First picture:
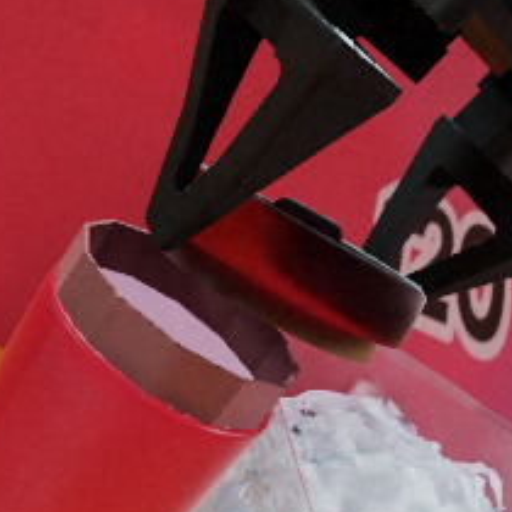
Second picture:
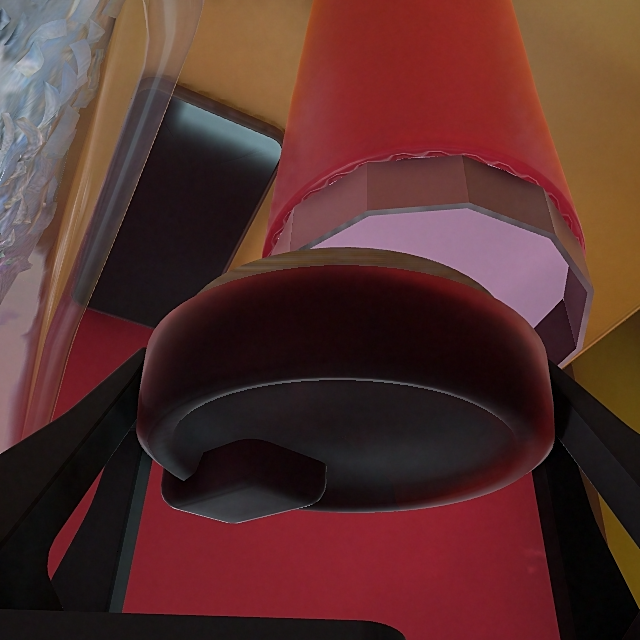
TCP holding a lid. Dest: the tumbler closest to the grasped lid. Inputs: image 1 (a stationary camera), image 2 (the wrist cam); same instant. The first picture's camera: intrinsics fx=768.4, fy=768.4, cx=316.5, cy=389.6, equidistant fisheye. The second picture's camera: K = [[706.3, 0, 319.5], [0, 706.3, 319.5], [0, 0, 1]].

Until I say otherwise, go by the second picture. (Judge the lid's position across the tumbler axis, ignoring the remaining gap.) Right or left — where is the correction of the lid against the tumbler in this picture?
Right
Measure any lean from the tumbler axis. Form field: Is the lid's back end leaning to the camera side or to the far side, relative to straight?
The back end leans 11° to the far side.
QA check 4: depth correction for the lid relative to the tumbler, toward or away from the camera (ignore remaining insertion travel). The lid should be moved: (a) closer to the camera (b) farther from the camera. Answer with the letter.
b
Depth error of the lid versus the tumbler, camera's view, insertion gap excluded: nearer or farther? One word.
nearer
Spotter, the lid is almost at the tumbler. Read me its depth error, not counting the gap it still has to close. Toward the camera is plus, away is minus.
+7.5 mm
